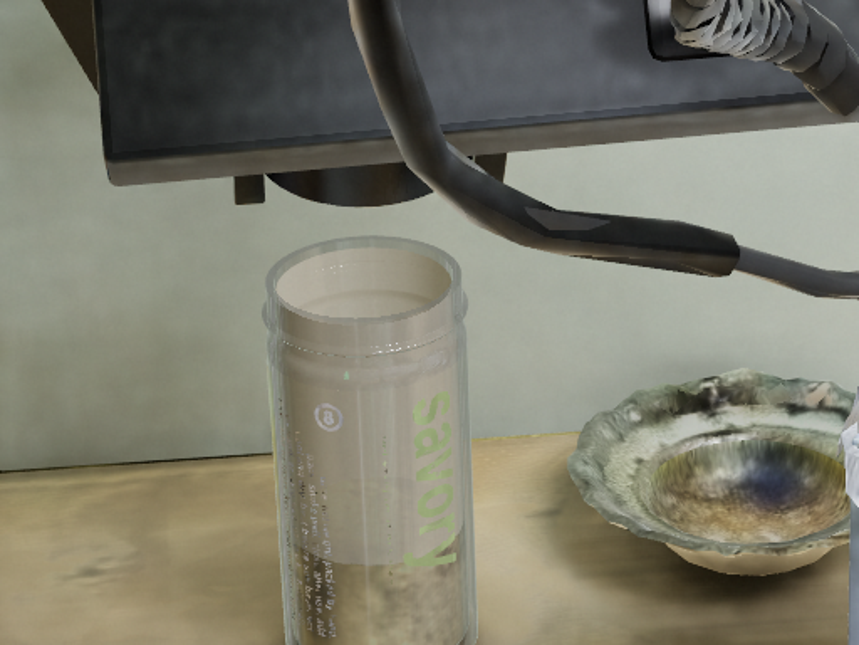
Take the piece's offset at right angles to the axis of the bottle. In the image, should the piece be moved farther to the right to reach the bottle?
No

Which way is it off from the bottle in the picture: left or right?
Right

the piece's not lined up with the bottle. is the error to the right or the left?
to the right

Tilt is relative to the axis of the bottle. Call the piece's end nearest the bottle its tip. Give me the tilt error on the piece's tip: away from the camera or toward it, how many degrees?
Away from the camera, 10°
